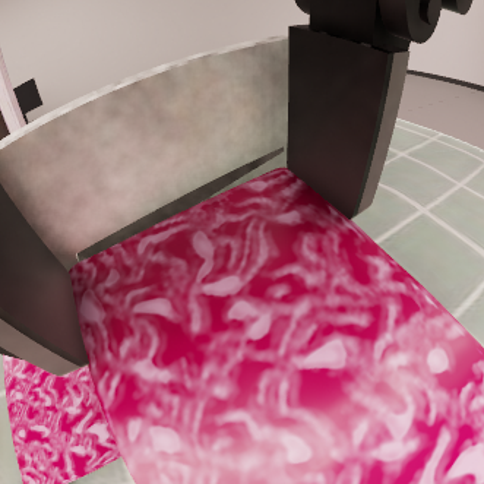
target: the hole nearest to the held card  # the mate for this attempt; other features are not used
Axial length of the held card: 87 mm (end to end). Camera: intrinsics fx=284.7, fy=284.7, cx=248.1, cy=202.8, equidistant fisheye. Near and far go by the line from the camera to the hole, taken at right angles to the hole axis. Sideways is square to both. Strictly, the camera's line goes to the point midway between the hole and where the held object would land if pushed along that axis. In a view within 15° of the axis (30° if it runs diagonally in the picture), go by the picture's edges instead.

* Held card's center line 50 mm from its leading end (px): [328, 421]
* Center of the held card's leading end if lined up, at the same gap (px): [202, 206]
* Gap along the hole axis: 0.004 m
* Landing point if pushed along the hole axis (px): [171, 206]

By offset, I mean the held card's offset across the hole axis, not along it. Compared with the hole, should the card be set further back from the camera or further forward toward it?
Further back

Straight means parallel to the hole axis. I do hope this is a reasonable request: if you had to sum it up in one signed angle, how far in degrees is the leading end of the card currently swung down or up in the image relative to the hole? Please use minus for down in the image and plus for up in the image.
+13°

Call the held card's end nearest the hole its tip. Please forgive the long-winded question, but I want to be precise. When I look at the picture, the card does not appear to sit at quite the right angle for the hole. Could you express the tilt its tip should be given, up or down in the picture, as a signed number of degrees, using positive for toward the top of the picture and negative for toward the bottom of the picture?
-13°
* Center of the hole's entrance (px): [194, 200]
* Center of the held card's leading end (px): [179, 212]
